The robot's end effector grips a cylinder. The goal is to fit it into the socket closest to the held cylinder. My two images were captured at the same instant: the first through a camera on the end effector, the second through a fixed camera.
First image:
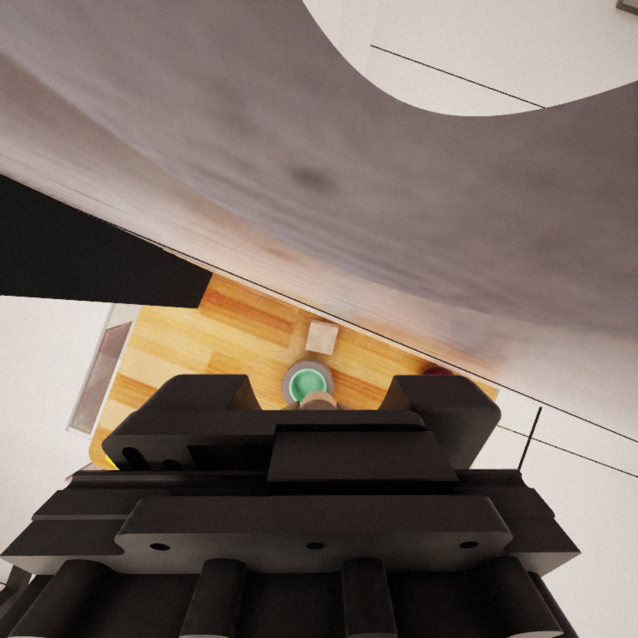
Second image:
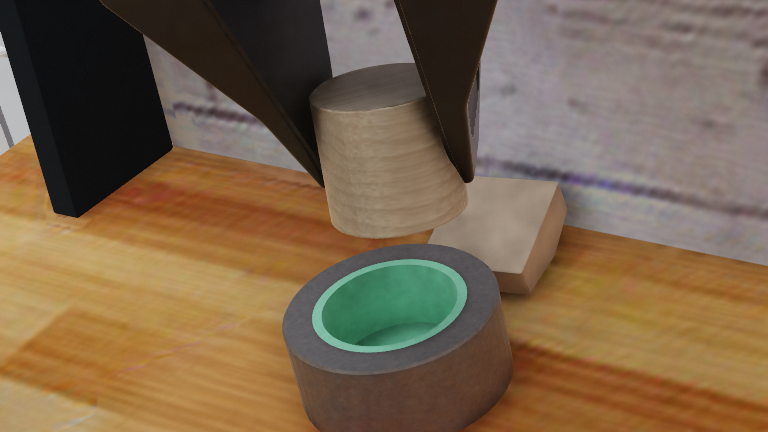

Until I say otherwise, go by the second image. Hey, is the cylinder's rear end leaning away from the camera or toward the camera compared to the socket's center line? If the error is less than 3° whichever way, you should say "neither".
Away

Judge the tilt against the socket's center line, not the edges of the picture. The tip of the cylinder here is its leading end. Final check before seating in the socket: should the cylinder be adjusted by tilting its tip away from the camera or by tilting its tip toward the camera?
It should be adjusted by tilting its tip 8.2° away from the camera.

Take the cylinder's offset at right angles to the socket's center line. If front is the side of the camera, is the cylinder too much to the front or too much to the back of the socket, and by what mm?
Too much to the front, 11.1 mm.

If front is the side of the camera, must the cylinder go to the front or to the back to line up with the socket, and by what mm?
To the back, 11.1 mm.

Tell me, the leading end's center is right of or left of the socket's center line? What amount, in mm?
Right, 7.3 mm

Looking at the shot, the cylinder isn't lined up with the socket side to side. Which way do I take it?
Left

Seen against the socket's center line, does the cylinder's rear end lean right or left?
Right
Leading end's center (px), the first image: (318, 409)
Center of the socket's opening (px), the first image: (307, 387)
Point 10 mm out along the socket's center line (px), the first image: (307, 390)
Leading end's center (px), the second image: (399, 210)
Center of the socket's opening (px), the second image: (389, 304)
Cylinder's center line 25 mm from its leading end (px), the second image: (382, 103)
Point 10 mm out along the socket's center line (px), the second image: (380, 269)
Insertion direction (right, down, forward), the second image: [0.20, 0.84, 0.51]
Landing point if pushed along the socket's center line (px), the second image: (425, 322)
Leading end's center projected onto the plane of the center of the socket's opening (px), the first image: (318, 395)
